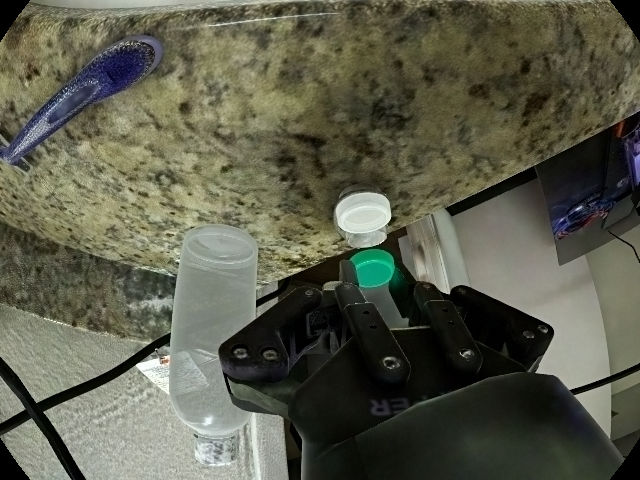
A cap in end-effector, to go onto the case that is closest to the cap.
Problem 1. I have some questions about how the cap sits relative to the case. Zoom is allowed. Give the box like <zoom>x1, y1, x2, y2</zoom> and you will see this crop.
<zoom>310, 210, 410, 310</zoom>
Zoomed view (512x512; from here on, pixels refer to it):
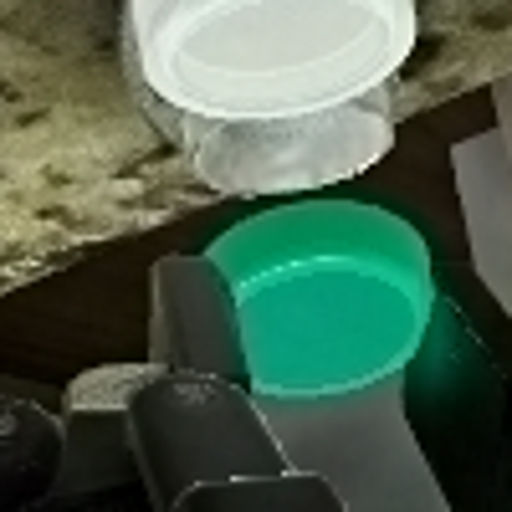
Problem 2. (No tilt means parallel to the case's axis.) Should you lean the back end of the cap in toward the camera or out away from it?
away
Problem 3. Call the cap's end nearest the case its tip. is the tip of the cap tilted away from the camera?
yes
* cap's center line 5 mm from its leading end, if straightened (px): (316, 316)
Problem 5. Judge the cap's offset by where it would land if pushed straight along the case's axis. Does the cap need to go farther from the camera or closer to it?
Closer to the camera, by 3.8 mm.
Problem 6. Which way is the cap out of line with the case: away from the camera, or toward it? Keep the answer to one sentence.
It is out of line away from the camera.
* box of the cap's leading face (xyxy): [191, 198, 429, 350]
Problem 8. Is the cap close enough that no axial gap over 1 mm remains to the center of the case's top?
no
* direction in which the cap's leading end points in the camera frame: [0.01, -0.72, 0.70]
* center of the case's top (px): (290, 151)
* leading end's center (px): (311, 279)
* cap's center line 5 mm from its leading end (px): (315, 310)
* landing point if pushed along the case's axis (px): (293, 163)
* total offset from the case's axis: 3.8 mm
